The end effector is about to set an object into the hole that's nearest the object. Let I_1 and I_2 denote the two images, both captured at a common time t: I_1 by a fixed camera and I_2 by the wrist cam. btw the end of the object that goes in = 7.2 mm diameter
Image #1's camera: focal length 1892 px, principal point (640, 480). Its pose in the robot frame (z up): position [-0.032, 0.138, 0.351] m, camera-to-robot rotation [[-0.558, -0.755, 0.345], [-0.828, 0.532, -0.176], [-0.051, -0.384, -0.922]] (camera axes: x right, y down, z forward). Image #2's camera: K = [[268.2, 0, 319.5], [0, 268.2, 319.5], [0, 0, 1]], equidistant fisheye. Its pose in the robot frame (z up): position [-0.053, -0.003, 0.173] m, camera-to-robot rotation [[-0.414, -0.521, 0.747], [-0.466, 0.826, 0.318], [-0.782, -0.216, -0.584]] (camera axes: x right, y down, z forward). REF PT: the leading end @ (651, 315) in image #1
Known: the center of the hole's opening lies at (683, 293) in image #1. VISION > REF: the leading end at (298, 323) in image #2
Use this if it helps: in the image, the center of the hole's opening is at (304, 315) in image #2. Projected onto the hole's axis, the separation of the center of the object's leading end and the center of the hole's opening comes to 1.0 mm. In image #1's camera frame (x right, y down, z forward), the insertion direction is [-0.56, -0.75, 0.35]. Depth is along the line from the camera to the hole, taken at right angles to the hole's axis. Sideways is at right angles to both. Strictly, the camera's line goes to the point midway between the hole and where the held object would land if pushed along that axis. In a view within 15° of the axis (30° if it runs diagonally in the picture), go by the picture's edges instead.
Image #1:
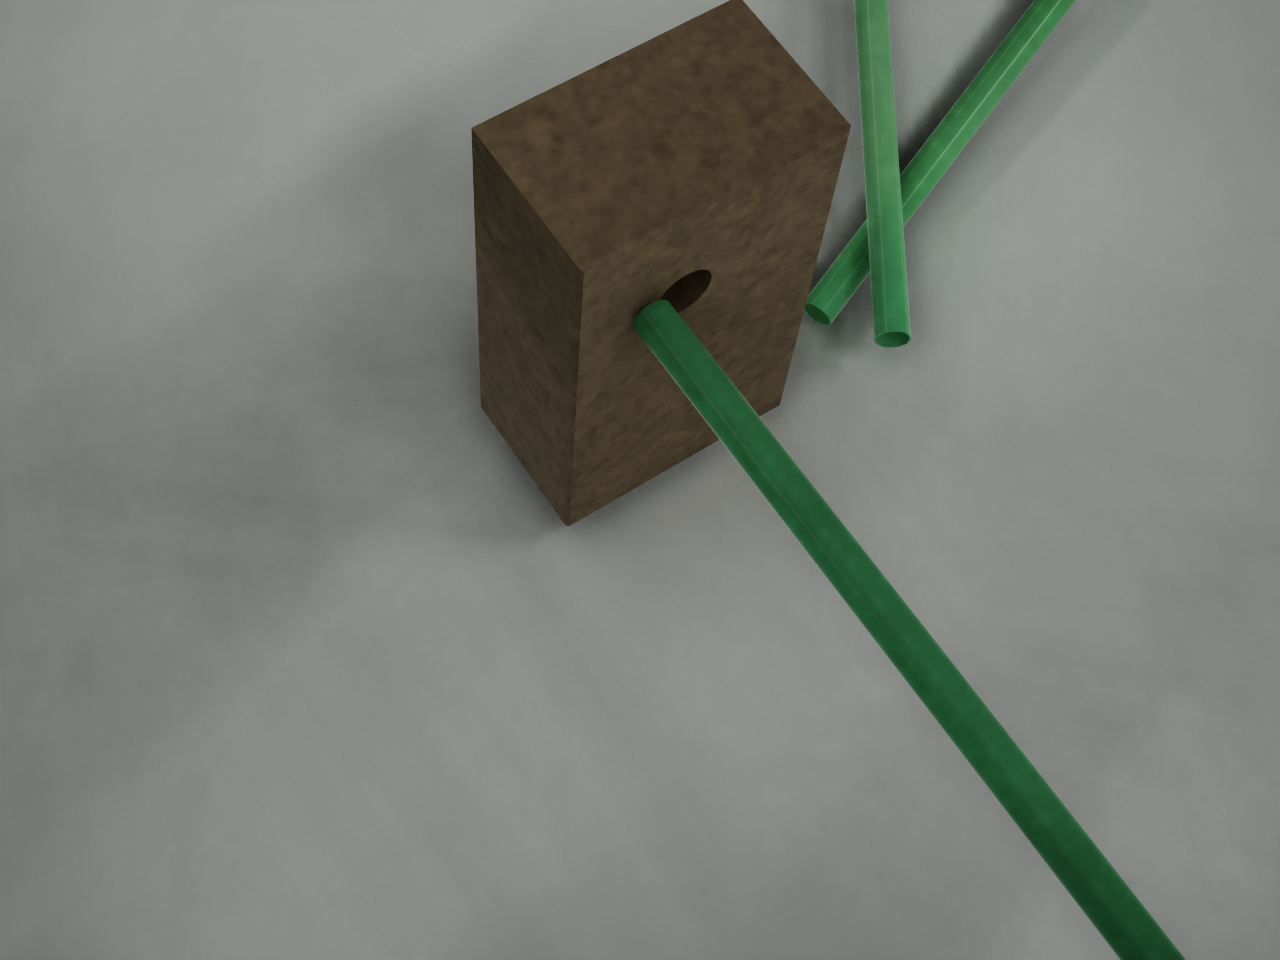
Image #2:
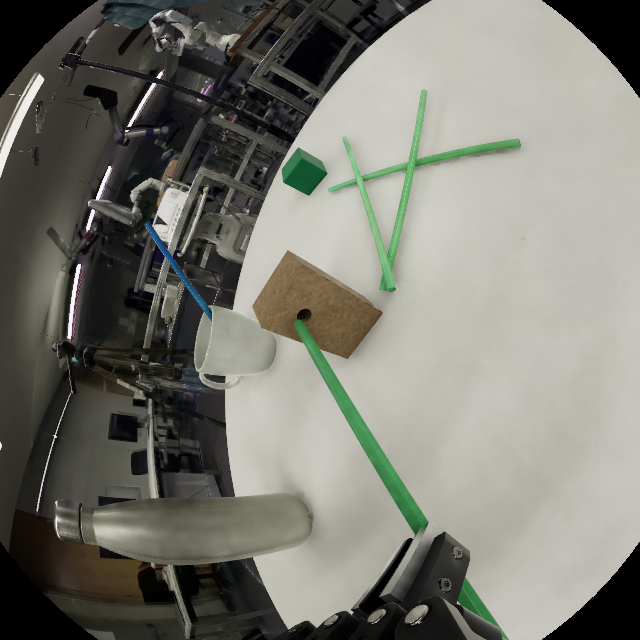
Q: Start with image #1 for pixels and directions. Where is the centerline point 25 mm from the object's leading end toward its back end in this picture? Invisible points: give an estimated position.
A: (737, 424)

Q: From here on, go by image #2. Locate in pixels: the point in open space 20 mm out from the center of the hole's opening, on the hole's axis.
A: (315, 330)

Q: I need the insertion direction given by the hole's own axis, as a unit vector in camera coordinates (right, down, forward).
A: [-0.41, -0.52, 0.75]

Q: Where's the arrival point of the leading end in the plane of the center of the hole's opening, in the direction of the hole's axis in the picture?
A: (298, 323)

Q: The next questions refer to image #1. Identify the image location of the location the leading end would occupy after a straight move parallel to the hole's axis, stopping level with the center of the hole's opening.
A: (648, 311)

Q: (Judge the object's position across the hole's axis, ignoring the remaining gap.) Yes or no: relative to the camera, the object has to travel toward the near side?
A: No

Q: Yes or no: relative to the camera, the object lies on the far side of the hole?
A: No

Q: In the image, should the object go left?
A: No

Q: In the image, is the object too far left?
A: Yes

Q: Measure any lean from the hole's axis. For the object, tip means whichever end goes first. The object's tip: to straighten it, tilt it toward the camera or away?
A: Toward, by 3.2°.

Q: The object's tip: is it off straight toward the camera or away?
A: Away, by 3.2°.
